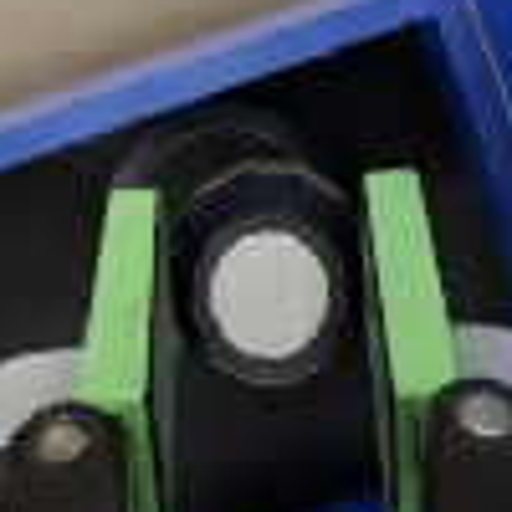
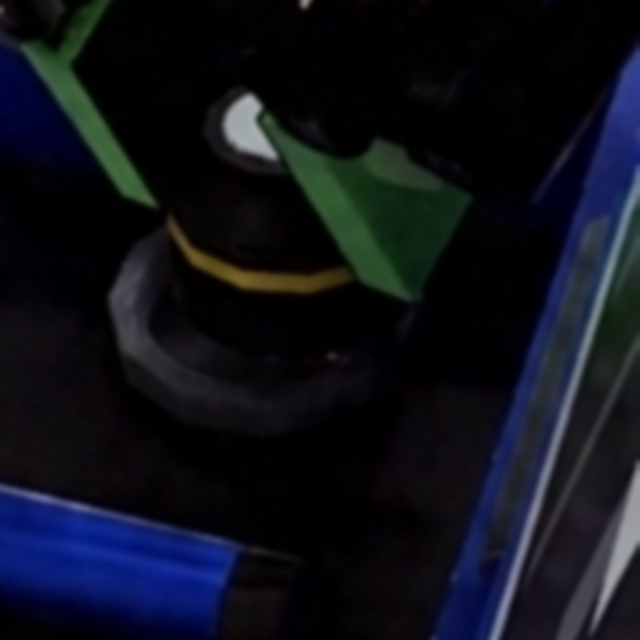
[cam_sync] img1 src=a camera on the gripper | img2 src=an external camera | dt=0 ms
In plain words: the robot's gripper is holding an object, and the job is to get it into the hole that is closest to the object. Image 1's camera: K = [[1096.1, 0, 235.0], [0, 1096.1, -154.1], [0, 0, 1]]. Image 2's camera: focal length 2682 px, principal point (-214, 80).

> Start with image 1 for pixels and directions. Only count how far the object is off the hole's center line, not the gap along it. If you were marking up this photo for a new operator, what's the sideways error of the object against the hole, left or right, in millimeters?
Right, 6.8 mm

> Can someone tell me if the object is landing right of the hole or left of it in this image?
It's landing right of it.

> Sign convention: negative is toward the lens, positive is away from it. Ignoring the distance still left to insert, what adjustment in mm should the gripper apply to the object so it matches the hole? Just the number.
-1.6

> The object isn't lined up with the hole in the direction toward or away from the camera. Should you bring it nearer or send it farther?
Nearer

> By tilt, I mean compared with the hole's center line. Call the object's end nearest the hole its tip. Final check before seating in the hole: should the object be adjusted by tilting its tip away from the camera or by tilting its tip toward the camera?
It should be adjusted by tilting its tip 6° toward the camera.
